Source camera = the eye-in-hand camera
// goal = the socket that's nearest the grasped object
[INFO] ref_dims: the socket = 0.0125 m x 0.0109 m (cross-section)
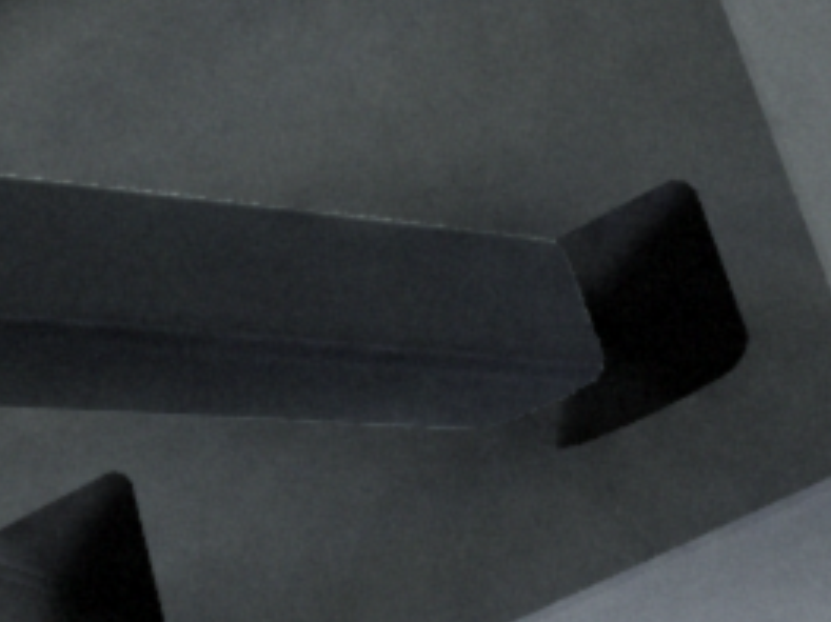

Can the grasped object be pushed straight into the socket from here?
No. Tilt the grasped object's back end 11° up in the image and 6° away from the camera, pivoting on its leading end. Twist it 4° counterclockwise, as seen from its back end. Move the grasped object 2.9 mm up in the image. Then push it straight in.

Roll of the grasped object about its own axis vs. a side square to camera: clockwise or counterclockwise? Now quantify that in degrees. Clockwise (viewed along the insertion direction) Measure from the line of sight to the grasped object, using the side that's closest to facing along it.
25° counterclockwise
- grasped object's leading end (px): (521, 336)
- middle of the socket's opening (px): (619, 316)
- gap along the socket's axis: 6.3 mm
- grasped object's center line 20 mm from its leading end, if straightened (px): (268, 226)
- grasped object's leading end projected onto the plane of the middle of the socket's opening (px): (594, 368)
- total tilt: 12°
